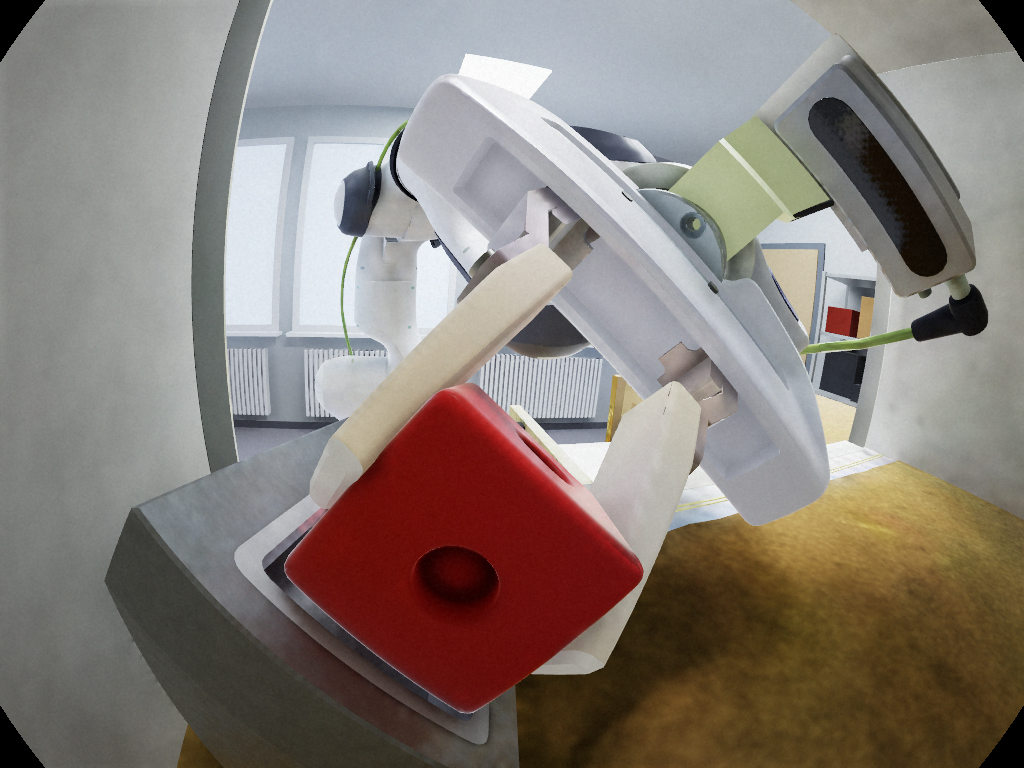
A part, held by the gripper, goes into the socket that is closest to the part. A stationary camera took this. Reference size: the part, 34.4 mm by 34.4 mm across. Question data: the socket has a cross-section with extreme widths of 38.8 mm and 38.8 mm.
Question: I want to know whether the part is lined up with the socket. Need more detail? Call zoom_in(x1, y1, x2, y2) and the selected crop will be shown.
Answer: zoom_in(100, 288, 580, 768)
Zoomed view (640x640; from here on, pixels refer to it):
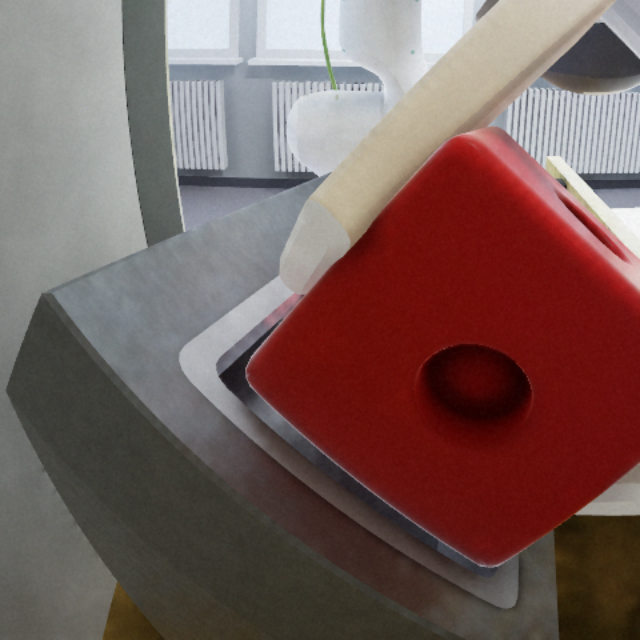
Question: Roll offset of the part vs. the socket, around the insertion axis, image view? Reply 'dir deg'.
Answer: cw 2
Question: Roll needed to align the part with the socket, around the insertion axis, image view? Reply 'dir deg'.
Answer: ccw 2
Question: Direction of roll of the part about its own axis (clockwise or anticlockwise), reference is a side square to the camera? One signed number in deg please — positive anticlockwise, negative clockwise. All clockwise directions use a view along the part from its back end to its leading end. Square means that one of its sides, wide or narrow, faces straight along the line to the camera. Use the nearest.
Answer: 12
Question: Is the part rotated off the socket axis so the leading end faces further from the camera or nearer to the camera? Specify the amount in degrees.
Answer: Nearer, 1 degree
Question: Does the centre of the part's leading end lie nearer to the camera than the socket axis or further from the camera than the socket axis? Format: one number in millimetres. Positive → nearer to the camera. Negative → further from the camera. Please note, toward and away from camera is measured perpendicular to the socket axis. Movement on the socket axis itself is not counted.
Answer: 2.8
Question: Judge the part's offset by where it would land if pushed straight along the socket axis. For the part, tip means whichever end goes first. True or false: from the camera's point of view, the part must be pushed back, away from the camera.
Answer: True
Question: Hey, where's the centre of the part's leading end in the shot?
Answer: (397, 413)
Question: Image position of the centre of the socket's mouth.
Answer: (393, 402)
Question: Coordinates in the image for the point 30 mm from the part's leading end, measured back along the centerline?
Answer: (565, 254)
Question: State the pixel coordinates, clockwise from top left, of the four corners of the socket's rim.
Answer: (207, 368), (332, 260), (508, 412), (496, 585)
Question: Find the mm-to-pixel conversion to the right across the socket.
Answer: 7.6
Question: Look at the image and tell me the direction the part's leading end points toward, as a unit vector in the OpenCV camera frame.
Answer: [-0.69, 0.72, 0.01]
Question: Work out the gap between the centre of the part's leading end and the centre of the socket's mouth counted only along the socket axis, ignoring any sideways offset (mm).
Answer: 1.0 mm
